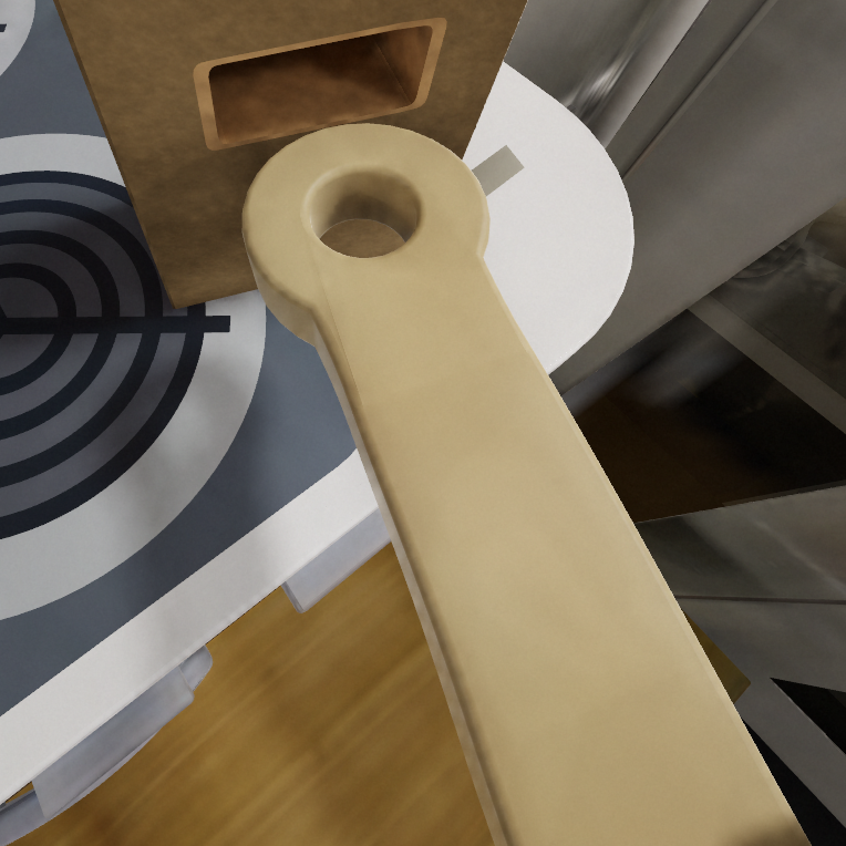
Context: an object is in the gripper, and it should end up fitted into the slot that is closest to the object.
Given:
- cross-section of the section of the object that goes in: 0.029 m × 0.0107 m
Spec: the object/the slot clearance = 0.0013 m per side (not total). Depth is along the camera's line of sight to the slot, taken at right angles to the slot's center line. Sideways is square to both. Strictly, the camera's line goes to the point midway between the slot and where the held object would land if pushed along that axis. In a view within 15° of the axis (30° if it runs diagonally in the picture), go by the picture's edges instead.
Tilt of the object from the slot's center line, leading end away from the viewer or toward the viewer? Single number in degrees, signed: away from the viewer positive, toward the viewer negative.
1

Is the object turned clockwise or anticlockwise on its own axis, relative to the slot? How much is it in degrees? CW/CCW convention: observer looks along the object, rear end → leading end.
anticlockwise, 6°

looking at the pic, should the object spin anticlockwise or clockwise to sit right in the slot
clockwise

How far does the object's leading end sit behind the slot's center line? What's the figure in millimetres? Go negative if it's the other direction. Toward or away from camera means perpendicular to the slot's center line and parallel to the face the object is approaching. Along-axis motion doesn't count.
2

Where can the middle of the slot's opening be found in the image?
x=321, y=87

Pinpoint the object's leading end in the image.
x=323, y=155

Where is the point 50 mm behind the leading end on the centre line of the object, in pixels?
x=483, y=517

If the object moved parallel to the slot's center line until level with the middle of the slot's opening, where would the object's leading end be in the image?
x=303, y=108

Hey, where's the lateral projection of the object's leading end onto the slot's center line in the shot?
x=343, y=134

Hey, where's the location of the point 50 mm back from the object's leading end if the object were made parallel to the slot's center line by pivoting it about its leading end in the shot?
x=482, y=518
